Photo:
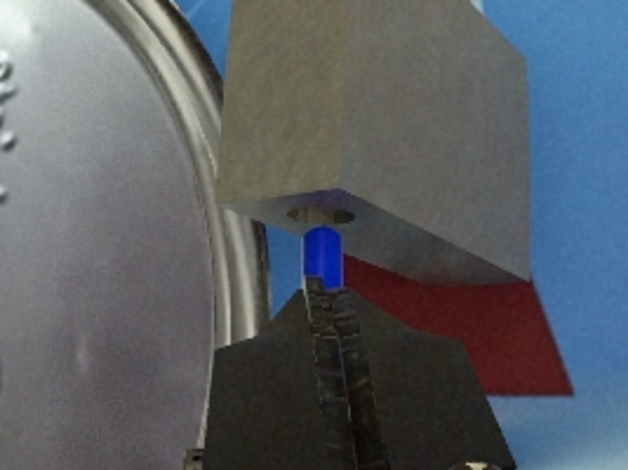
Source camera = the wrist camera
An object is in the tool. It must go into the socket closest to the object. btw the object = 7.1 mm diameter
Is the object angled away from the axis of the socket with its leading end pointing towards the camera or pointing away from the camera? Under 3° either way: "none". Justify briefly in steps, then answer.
If it were straight, the object would be seen about 76° from end-on
It's seen about 67° from end-on
Its tail end leans 76 - 67 = 9° towards the camera, so its leading end points away from the camera
Answer: Away
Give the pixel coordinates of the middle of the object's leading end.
(321,230)
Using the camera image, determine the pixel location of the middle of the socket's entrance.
(321,215)
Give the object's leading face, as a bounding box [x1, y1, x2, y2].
[302, 222, 341, 238]
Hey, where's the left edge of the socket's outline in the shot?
(286,214)
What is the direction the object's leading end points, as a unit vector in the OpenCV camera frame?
[0.01, -0.94, 0.33]
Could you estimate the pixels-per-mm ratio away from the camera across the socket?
1.7
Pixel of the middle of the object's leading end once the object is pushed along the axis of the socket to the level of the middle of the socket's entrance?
(322,219)
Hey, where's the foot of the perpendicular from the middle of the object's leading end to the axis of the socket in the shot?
(320,227)
